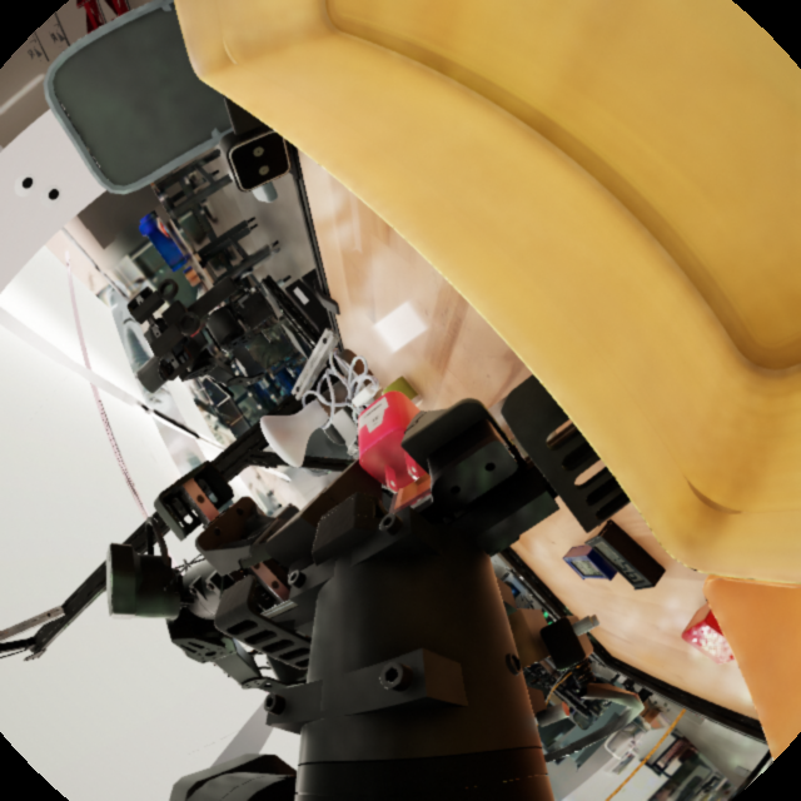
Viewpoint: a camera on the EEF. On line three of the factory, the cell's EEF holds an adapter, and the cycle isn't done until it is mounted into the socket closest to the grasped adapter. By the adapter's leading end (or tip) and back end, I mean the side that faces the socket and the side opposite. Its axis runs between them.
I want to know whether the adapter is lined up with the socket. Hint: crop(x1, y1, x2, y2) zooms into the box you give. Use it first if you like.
crop(330, 380, 490, 540)
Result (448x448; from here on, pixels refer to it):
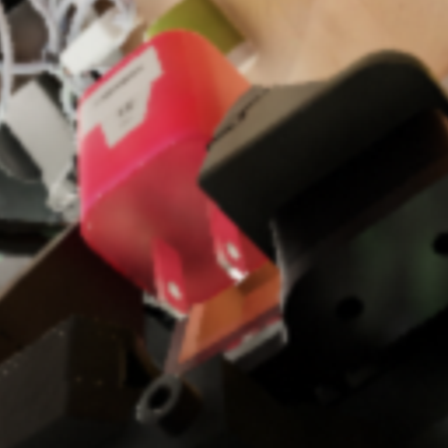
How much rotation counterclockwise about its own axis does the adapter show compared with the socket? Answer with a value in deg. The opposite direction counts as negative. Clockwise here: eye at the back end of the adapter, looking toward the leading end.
-1
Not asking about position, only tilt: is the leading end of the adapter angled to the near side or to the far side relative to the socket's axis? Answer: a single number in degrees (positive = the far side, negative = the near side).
20
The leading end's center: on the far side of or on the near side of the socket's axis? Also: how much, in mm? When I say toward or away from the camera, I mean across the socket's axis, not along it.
Can't tell exactly from this view: somewhere between 2 mm to the far side and 12 mm to the far side. A closer look or another angle would help.
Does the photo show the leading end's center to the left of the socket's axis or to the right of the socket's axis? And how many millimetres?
left, 1 mm
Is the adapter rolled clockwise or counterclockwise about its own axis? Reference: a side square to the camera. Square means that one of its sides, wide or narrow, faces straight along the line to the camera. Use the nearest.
clockwise
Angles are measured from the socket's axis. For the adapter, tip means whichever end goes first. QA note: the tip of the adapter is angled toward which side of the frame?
Right
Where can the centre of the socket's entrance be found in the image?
[272, 255]
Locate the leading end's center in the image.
[234, 212]
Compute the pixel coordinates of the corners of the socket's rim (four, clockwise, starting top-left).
[214, 259], [339, 175], [345, 249], [195, 344]
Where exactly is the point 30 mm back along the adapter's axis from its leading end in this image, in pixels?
[135, 123]
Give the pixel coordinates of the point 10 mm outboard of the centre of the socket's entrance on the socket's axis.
[243, 217]
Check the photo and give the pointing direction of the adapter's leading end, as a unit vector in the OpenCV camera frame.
[0.64, 0.63, 0.45]
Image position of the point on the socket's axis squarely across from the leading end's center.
[241, 215]
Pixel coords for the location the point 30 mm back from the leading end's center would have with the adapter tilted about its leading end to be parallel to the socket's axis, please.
[143, 95]
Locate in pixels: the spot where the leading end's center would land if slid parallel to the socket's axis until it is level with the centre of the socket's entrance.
[265, 252]
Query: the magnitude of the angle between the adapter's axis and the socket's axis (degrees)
21°
